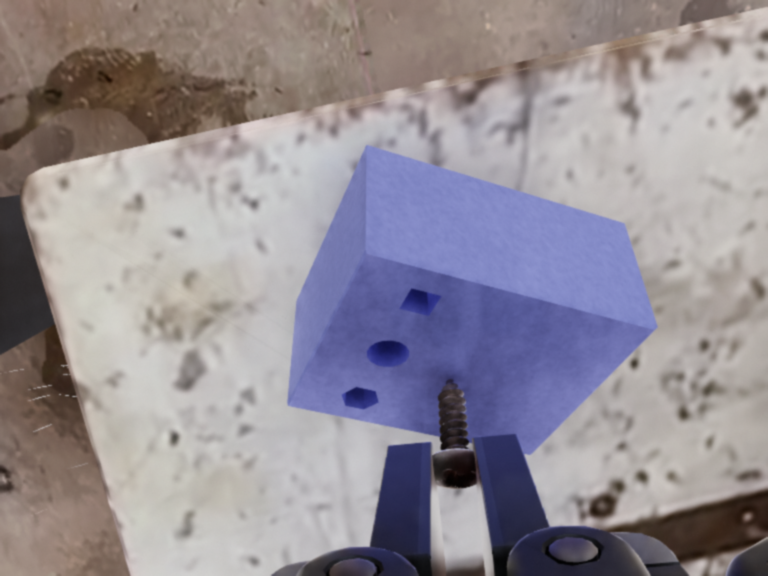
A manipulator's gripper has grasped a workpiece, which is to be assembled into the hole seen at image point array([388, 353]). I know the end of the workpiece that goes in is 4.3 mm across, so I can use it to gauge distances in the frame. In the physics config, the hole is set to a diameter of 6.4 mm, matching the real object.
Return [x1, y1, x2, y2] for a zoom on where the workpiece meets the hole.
[350, 320, 600, 570]
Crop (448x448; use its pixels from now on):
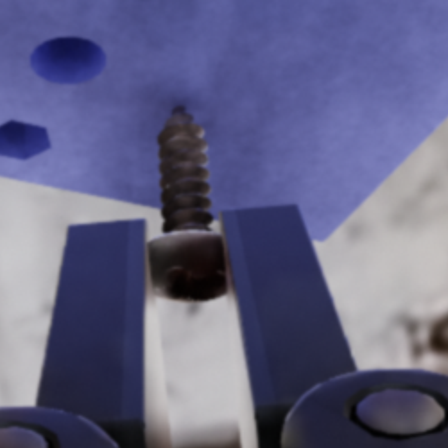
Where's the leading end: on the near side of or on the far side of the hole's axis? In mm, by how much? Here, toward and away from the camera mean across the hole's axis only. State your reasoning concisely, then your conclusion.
Leading end at (178, 109), hole at (68, 60)
Gap along the axis ≈ 0.2 mm
Pushed straight in, it lands at (178, 107)
Its miss has a component of 51.2 px to the far side
Scale that way ≈ 7.01 px/mm
Offset = 51.2 / 7.01 = 7.3 mm
Answer: Far side, 7.3 mm
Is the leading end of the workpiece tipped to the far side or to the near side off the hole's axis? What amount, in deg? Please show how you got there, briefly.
If it were straight, the workpiece would be seen about 54° from end-on
It's seen about 58° from end-on
Its tail end leans 58 - 54 = 4° to the far side, so its leading end points to the near side
Answer: Near side, 4 degrees
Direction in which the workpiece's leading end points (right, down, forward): [0.00, -0.77, 0.63]
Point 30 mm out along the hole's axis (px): (73, 401)
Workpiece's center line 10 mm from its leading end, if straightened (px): (186, 207)
